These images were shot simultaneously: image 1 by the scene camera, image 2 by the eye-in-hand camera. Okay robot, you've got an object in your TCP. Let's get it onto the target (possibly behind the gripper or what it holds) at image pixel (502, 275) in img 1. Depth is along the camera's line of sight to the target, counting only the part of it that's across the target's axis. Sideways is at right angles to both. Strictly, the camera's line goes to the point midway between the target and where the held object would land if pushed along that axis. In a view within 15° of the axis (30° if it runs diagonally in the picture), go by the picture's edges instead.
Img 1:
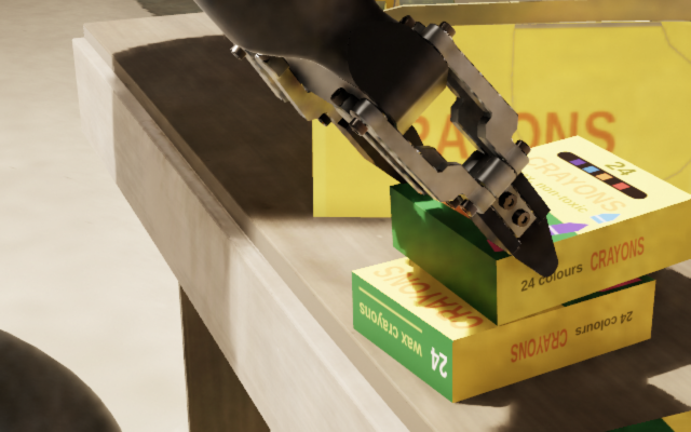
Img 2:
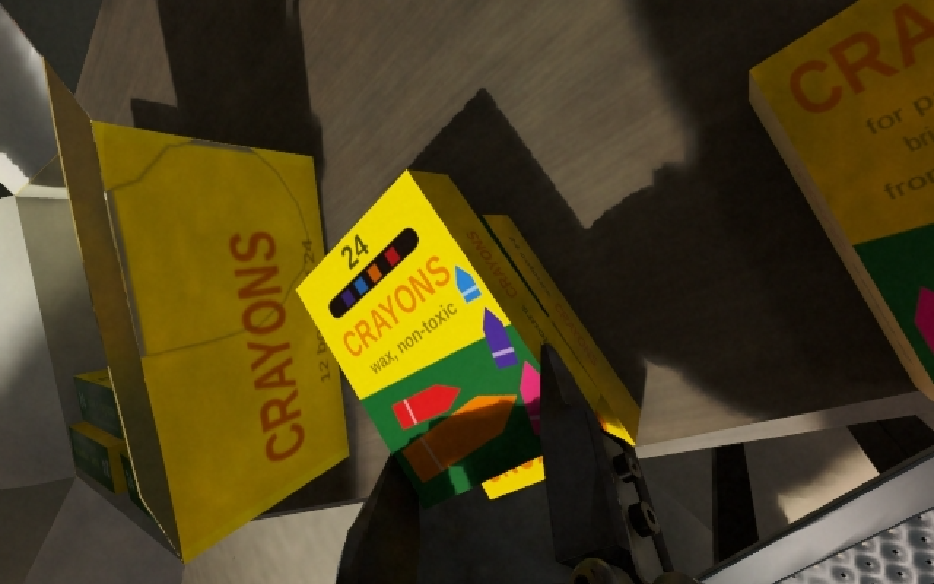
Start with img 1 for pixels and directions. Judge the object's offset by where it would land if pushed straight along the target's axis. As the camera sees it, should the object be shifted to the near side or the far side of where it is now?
the near side
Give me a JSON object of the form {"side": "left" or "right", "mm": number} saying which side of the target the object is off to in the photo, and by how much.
{"side": "right", "mm": 14.5}
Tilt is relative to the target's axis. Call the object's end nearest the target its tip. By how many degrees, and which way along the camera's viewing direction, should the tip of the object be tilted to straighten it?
5° toward the camera
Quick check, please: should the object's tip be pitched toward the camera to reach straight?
Yes
